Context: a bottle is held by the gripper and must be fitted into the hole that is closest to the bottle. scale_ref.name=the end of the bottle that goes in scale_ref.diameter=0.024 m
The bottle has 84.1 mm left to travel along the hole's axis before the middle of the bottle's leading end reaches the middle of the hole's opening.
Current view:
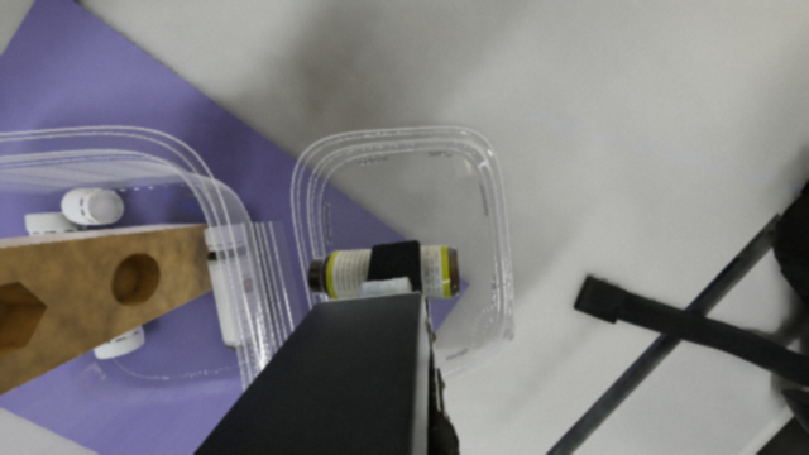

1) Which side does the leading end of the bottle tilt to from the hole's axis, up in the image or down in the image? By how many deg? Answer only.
Down, 1.2°

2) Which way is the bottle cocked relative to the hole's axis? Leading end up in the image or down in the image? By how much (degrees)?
Down, 1.2°

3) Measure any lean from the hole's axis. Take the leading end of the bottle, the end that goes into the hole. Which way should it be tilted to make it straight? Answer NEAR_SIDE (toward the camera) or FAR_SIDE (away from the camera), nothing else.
NEAR_SIDE

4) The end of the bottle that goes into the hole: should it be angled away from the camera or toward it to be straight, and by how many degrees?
Toward the camera, 15.8°

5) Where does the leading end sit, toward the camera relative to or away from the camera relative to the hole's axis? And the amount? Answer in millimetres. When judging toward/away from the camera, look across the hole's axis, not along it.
0 mm
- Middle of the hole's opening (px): (137, 279)
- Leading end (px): (317, 275)
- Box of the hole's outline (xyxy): [111, 253, 160, 306]
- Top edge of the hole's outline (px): (142, 252)
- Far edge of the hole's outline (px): (159, 278)
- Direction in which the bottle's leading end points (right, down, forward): [-0.98, 0.07, 0.18]
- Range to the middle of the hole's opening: 18.0 cm
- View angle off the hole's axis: 49.7°
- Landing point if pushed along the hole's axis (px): (137, 278)
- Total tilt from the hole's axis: 15.9°
